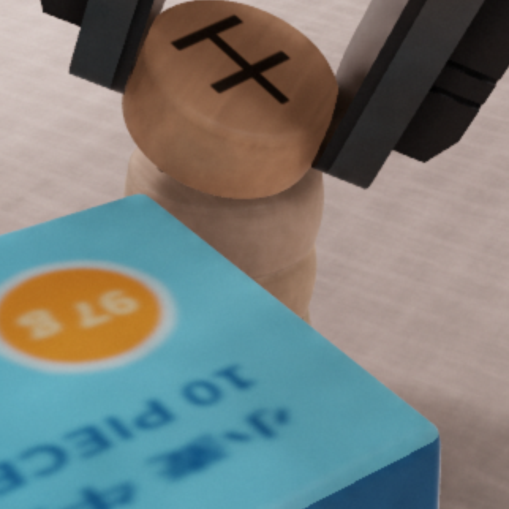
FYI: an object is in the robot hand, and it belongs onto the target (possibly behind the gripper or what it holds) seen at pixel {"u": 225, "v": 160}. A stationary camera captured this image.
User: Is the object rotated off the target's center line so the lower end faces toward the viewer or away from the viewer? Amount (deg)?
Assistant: away, 16.8 degrees
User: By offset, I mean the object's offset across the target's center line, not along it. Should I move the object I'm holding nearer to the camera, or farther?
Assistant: I should move it farther.
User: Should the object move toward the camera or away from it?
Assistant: away
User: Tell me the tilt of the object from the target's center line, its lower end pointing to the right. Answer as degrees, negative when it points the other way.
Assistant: -15.7
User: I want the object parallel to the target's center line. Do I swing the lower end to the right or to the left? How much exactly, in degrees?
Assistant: right, 15.7 degrees
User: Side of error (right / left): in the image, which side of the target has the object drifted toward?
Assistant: Left
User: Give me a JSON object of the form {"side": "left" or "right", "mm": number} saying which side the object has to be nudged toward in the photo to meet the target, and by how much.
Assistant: {"side": "right", "mm": 1.2}
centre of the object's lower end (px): (217, 126)
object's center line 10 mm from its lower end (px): (242, 67)
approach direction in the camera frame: [-0.06, 0.89, 0.45]
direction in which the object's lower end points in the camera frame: [-0.33, 0.69, 0.65]
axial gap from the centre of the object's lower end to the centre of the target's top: 5.7 mm
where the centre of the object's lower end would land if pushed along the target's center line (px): (215, 167)
